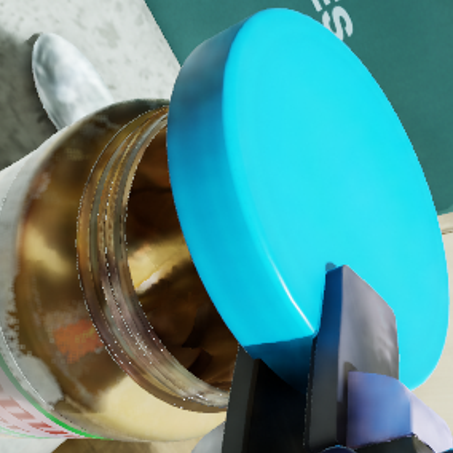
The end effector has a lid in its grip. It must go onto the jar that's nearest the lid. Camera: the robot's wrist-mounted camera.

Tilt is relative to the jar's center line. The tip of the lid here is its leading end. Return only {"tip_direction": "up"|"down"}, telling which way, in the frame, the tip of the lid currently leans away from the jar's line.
{"tip_direction": "down"}
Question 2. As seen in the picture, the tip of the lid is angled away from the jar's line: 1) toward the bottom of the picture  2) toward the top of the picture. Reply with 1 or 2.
1
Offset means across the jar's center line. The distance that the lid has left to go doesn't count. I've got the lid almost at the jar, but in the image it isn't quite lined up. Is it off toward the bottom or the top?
top
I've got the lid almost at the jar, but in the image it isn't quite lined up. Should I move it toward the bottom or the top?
bottom
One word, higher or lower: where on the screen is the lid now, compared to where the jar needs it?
higher
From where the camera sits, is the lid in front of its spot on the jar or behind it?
in front
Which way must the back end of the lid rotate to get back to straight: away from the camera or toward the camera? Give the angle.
Toward the camera, 11°
